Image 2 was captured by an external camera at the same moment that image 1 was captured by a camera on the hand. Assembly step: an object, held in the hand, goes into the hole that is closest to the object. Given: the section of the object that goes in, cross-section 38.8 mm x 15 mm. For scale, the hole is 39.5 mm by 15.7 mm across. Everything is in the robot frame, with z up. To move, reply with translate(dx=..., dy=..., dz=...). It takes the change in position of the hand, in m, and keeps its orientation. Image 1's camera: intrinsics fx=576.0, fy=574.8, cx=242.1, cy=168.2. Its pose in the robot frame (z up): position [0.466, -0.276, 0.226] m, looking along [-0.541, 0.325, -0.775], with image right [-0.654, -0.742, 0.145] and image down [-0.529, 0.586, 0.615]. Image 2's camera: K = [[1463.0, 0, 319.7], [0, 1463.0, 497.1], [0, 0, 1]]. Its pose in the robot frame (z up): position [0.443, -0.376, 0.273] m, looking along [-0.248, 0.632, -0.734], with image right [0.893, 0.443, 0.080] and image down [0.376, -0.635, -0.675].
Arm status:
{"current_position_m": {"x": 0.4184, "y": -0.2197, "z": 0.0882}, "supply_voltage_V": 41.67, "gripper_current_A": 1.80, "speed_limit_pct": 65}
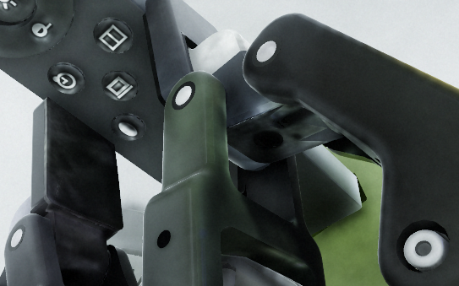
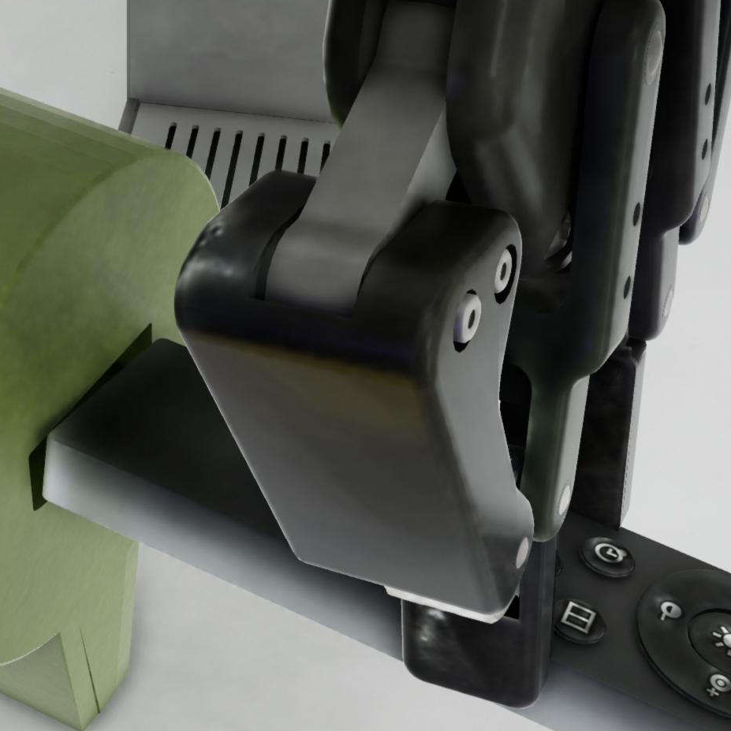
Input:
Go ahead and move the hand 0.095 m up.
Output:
translate(dx=0.0000, dy=0.0000, dz=0.0950)
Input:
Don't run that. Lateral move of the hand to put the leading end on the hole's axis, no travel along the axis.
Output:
translate(dx=0.0000, dy=0.0006, dz=-0.0017)
